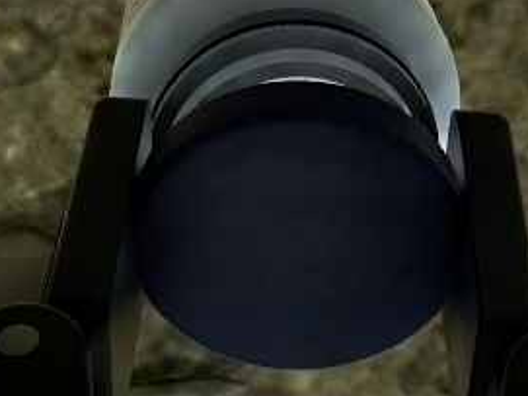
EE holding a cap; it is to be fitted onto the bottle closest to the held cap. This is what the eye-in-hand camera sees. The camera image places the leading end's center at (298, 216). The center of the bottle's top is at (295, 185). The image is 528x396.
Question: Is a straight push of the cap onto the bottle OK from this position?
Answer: Not yet. Swing the cap's rear end 5.7° right and 11.4° toward the camera, pivoting on its leading end. Then slide it straight on.
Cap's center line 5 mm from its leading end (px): (297, 244)
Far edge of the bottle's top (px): (311, 301)
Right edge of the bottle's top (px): (427, 167)
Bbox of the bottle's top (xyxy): [162, 61, 427, 301]
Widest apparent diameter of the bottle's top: 266 px
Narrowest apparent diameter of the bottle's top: 239 px
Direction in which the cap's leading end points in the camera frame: [0.00, -0.52, 0.86]
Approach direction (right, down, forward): [-0.08, -0.33, 0.94]
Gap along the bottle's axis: 9.4 mm
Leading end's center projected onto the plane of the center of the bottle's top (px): (293, 180)
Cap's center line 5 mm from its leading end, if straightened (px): (301, 236)
